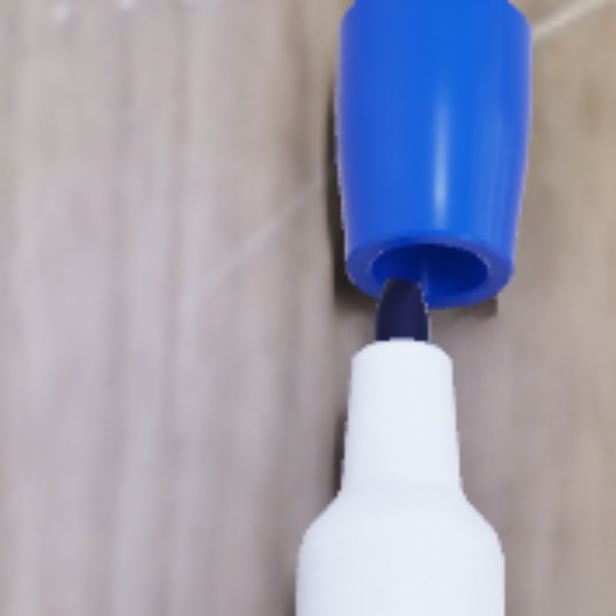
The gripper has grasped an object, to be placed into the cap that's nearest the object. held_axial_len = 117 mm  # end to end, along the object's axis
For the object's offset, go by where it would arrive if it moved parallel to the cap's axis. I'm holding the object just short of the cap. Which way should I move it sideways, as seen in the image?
Right.
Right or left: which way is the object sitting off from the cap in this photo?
left
